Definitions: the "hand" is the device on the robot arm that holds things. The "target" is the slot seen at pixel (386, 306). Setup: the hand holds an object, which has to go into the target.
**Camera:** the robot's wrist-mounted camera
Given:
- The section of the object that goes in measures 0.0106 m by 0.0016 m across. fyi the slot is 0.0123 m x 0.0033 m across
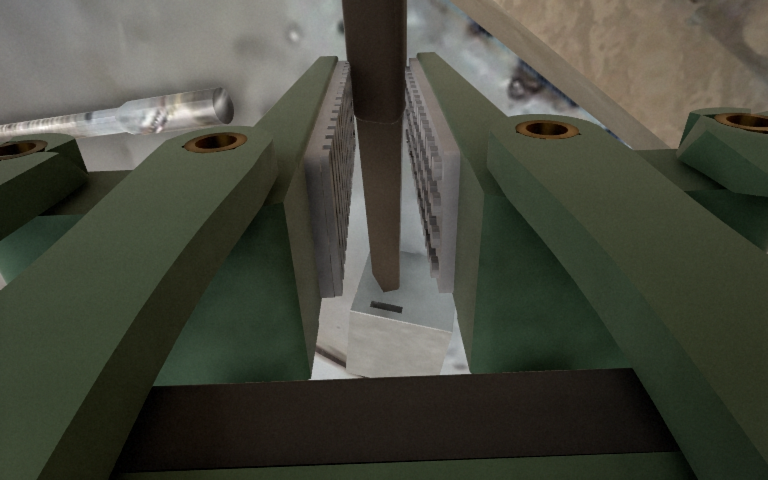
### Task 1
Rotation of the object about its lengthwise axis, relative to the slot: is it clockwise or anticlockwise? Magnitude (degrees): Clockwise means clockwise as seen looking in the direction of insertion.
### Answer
clockwise, 6 degrees

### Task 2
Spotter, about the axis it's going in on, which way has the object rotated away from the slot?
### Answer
Clockwise

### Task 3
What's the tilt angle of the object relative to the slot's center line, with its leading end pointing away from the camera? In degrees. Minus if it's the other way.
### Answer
5

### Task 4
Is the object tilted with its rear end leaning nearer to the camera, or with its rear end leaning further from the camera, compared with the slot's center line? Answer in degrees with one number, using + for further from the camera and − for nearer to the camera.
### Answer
-5

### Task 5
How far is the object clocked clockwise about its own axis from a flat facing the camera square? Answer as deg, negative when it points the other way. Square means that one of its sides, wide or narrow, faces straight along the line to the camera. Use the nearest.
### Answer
19

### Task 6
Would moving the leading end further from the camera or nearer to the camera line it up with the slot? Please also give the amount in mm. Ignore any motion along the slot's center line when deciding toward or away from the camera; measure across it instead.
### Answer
nearer, 5 mm

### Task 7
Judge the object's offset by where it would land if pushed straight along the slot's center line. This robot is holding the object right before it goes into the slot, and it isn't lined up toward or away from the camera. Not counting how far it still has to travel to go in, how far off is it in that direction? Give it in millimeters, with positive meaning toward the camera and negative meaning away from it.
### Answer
-5 mm

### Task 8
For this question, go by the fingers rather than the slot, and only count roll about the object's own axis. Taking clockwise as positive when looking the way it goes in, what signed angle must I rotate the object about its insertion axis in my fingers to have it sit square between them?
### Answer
-18°

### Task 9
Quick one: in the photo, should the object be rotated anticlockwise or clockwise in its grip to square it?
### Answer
It should be rotated anticlockwise in its grip.

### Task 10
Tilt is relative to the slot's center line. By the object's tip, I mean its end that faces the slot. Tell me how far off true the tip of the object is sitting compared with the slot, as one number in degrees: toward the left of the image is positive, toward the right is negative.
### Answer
-6°

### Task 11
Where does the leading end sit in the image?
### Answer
(386, 291)

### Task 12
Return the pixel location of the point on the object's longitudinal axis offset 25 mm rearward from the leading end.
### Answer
(384, 247)

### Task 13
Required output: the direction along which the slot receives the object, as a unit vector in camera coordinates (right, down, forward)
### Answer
[-0.09, 0.74, 0.66]

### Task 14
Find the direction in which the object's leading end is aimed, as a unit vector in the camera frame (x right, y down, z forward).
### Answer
[0.03, 0.69, 0.72]

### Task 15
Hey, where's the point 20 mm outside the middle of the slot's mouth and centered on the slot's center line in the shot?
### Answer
(391, 269)

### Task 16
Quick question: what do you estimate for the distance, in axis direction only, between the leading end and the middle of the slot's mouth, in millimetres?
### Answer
3 mm

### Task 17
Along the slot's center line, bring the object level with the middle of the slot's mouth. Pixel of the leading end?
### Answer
(385, 296)

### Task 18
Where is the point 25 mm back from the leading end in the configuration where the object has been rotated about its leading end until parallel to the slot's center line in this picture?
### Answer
(392, 243)
